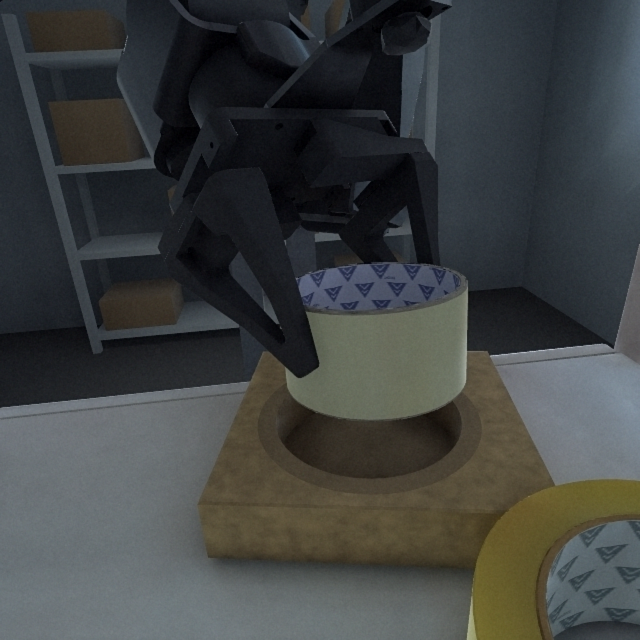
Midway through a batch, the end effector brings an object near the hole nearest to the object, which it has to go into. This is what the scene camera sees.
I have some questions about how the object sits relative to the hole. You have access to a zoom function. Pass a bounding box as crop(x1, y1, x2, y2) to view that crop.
crop(180, 270, 550, 640)
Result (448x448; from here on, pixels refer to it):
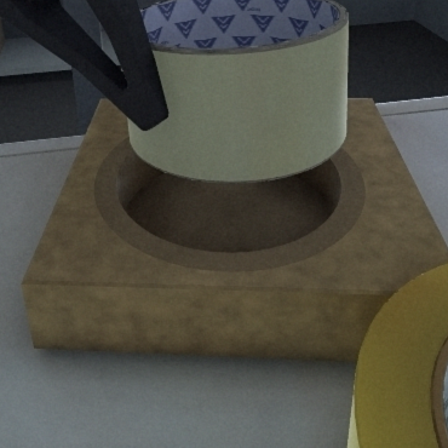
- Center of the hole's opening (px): (226, 174)
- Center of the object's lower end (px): (235, 128)
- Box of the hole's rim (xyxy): [116, 120, 341, 252]
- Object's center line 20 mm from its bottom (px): (233, 80)
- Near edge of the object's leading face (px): (236, 184)
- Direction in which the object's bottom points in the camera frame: [0.08, 0.94, 0.32]
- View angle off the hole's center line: 55°
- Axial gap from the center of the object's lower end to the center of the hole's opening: 18 mm
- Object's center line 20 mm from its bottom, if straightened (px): (235, 81)
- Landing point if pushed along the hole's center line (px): (235, 165)

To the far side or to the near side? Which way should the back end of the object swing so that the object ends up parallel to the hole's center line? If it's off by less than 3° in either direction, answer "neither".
Near side

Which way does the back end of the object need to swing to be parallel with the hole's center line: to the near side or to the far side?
Near side

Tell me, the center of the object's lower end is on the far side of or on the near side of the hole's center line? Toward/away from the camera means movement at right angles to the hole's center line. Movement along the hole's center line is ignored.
Far side

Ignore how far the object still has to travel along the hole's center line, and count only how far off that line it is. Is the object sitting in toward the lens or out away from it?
out

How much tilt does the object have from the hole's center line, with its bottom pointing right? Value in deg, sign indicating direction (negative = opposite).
2

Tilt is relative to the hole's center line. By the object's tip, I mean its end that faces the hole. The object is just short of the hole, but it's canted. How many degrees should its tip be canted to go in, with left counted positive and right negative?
+2°
